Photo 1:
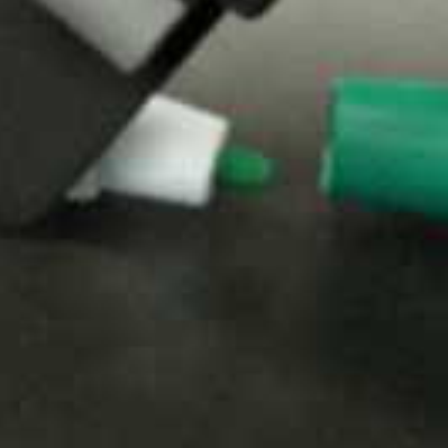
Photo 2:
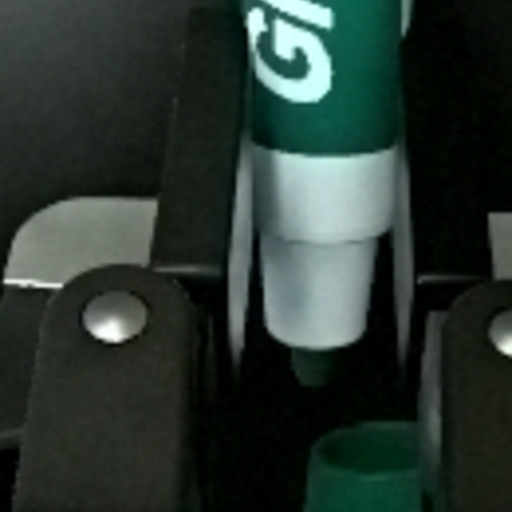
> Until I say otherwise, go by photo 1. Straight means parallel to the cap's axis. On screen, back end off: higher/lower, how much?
Higher, 9°
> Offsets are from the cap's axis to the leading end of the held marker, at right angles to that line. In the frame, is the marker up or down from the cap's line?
It's down from the line in the frame.
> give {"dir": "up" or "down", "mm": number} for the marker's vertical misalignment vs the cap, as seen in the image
{"dir": "down", "mm": 6.1}
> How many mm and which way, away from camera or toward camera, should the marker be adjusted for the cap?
5.6 mm away from the camera.
